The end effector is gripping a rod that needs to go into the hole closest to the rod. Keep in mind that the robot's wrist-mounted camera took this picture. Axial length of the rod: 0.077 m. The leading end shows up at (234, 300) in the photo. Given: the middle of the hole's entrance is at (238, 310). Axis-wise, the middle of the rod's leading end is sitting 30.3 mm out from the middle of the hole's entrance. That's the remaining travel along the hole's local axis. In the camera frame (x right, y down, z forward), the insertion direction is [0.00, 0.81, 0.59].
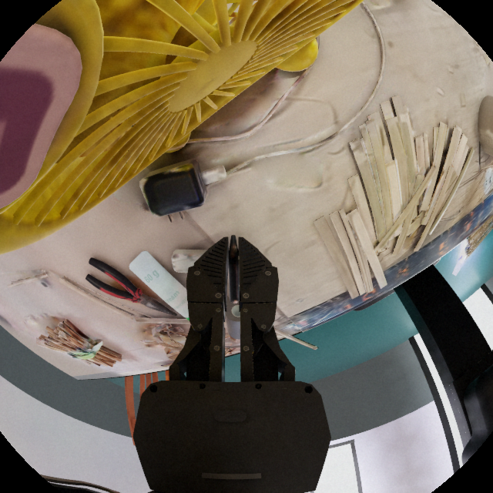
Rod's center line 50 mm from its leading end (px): (233, 260)
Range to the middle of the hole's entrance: 26.3 cm
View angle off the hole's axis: 36 degrees
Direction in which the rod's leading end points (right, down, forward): [-0.01, 0.91, 0.42]
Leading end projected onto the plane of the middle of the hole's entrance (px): (235, 316)
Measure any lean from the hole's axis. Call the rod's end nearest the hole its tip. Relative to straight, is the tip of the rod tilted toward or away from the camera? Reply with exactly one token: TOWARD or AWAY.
TOWARD
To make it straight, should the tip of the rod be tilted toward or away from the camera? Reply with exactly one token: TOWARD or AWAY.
AWAY
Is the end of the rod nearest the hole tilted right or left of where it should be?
left
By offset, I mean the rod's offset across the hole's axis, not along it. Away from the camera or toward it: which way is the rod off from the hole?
toward
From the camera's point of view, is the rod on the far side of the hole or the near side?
The near side
